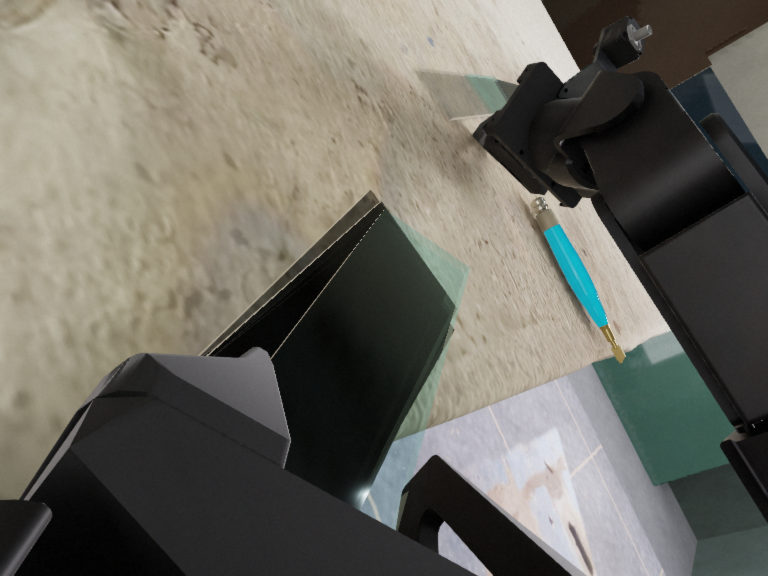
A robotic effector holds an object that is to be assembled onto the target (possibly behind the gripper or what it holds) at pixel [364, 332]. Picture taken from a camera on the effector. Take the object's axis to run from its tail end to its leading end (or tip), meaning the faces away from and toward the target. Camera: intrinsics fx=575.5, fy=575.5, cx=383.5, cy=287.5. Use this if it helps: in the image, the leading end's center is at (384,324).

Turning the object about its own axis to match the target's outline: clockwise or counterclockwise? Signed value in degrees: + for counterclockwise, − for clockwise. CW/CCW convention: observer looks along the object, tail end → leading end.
-4
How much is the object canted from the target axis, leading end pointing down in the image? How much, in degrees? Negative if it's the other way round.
+14
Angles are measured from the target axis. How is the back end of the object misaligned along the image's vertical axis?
Tilted up
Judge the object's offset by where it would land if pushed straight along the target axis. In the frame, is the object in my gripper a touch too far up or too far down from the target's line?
down
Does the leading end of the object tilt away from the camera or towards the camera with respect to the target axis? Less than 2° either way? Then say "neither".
neither
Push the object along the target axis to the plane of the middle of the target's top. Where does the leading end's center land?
(357,339)
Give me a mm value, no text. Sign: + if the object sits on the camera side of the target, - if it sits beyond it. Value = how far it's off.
5.9
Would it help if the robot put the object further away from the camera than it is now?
Yes
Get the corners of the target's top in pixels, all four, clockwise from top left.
(177,381), (381,200), (457,308), (333,568)
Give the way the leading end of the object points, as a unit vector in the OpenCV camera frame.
[-0.59, 0.64, 0.49]
